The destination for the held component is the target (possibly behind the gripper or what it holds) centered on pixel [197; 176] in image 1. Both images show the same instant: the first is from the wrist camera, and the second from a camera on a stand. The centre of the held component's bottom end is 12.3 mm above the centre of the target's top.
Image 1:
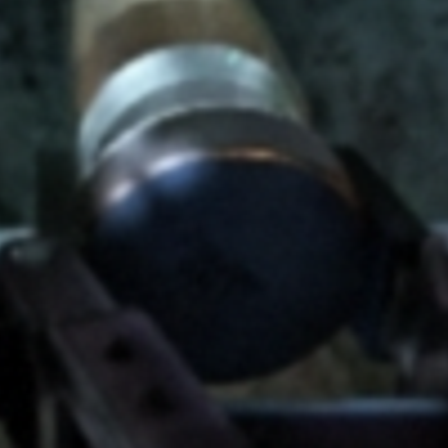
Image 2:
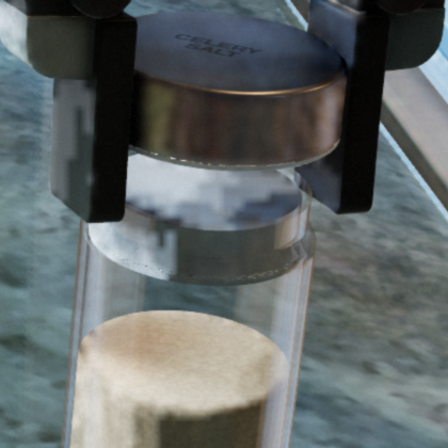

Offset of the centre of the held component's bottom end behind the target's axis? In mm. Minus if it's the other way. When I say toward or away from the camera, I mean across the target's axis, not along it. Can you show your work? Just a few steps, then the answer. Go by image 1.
Image 1: leading end at (207, 226), target at (197, 176)
Image 2: leading end at (216, 125), target at (203, 182)
Let g be the gap along the axis, d the offset away from image 1's camera, and s the offset to the right in image 1
s ≈ -0.5 mm
In image 1 it looks 8.4 mm out along the axis: 0.54 g + 0.84 d = 8.4
In image 2 it looks 10.5 mm out along the axis: 0.91 g - 0.3 d + 0.27 s = 10.5
Solving: g = 12.4 mm, d = 2.1 mm
Final answer: +2.1

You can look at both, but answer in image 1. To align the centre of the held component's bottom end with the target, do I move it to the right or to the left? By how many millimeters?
right, 0.5 mm

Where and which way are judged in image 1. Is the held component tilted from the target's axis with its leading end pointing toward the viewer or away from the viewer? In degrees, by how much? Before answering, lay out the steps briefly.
If it were straight, the held component would be seen about 35° from end-on
It's seen about 34° from end-on
Its back end leans 35 - 34 = 1° toward the viewer, so its leading end points away from the viewer
Final answer: away, 1 degree

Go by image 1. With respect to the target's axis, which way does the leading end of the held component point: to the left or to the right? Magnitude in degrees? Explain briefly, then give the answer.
Leading end at (207, 226)
10 mm back along its center line: (218, 260)
If it were straight, that would be at (217, 262)
The difference has a component of 1.3 px to the right
At about 6.53 px/mm, that's 1.3 / 6.53 = 0.2 mm
Its back end leans asin(0.2 / 10) = 1° that way, so its leading end points to the left
Final answer: left, 1 degree

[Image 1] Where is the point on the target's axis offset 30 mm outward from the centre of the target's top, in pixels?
(226, 281)

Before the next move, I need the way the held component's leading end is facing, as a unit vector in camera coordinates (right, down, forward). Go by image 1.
[0.03, -0.49, 0.87]

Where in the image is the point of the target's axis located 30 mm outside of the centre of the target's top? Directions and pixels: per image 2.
(220, 29)

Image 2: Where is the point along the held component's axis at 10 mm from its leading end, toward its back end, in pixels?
(221, 73)

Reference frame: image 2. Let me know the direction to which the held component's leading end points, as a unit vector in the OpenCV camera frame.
[-0.11, 0.92, 0.39]

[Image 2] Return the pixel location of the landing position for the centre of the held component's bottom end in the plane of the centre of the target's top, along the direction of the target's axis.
(208, 187)

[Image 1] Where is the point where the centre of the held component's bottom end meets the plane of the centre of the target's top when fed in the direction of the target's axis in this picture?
(197, 187)

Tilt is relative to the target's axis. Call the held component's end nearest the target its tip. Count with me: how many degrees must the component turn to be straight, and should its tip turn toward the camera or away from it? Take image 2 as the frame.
2 degrees, away from the camera.
